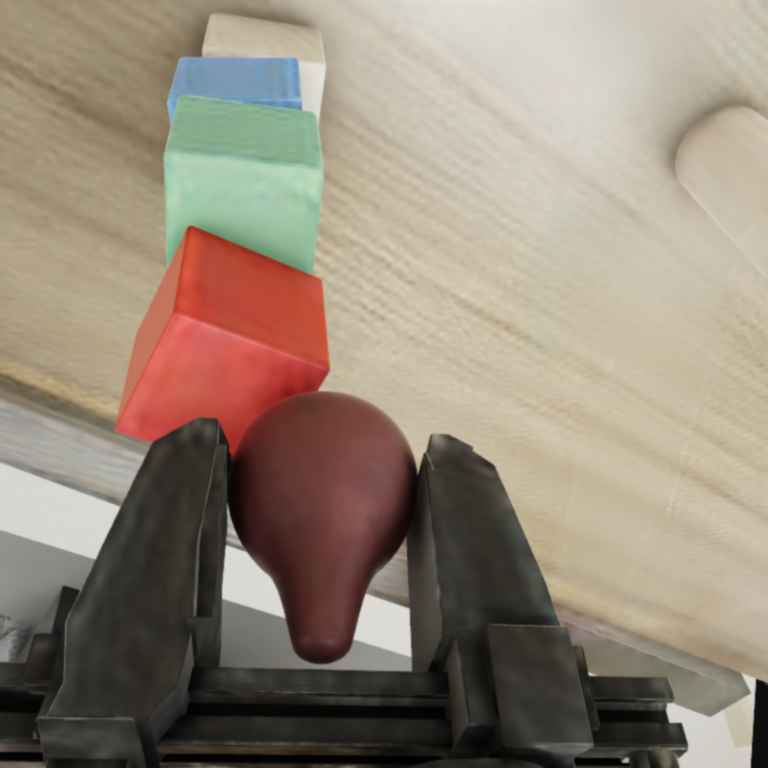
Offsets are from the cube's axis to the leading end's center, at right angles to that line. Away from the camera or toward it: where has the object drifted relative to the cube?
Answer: Away from it
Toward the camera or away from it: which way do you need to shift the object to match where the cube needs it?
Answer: Toward
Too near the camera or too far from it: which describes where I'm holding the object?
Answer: Too far from it.
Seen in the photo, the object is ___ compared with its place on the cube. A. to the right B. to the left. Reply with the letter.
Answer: A
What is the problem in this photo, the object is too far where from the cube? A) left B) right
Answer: B
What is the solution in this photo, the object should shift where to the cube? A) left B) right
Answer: A
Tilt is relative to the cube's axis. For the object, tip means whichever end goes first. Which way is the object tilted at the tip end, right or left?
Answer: Right
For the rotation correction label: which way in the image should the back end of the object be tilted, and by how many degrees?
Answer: Right, 3°
